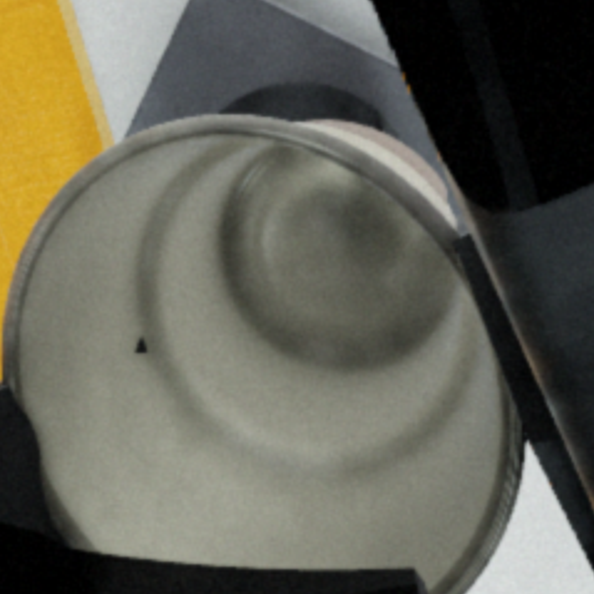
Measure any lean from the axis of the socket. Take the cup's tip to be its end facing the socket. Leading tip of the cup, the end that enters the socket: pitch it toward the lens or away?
Toward the lens

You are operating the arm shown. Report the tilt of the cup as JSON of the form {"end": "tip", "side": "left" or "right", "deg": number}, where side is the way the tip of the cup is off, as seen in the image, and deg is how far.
{"end": "tip", "side": "right", "deg": 14}

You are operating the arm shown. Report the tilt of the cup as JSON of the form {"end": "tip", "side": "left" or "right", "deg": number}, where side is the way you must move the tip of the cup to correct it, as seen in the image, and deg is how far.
{"end": "tip", "side": "left", "deg": 14}

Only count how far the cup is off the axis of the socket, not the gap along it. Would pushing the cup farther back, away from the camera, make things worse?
Yes

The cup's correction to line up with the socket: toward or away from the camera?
Toward

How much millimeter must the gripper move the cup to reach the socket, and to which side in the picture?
7 mm to the left
